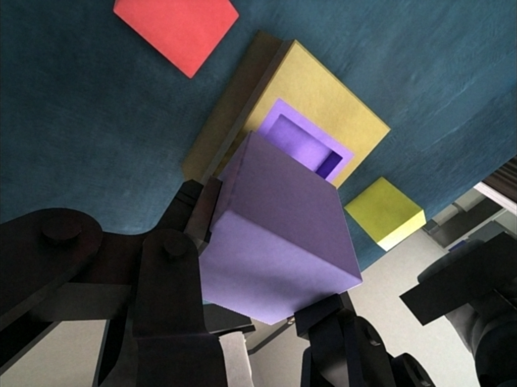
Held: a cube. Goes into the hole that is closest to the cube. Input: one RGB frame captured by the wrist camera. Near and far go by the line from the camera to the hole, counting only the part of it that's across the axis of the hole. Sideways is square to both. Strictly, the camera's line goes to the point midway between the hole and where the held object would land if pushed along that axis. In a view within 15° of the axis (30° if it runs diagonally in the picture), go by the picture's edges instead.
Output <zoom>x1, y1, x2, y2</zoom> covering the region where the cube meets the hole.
<zoom>70, 20, 390, 340</zoom>
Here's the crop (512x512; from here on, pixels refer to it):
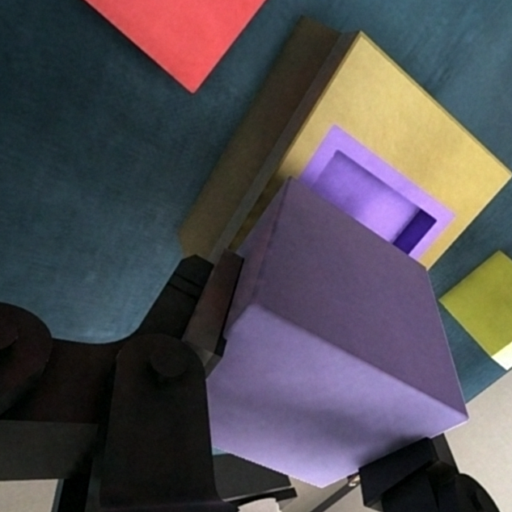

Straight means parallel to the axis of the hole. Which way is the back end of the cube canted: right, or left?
It's canted left.

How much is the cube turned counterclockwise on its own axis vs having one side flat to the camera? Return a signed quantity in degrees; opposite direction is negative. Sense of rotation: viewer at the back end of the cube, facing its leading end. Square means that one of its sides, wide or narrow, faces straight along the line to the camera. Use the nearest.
-30

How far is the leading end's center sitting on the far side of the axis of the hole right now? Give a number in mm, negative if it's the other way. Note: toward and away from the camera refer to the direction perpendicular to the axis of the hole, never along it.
-8.5

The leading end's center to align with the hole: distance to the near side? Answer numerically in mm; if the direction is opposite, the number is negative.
-8.5

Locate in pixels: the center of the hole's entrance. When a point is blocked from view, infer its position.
(348, 243)

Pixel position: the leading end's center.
(312, 277)

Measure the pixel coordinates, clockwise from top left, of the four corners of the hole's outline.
(337, 148), (437, 220), (357, 314), (257, 268)

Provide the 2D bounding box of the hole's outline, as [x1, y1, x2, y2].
[257, 148, 437, 314]

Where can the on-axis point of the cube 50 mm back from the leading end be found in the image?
(296, 422)

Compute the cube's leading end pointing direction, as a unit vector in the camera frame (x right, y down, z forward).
[0.10, -0.63, 0.77]

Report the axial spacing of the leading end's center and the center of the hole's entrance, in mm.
20.1 mm

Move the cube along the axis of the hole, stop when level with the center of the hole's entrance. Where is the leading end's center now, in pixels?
(301, 248)

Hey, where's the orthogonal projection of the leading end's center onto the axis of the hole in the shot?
(367, 271)

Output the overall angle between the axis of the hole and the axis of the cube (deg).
18°
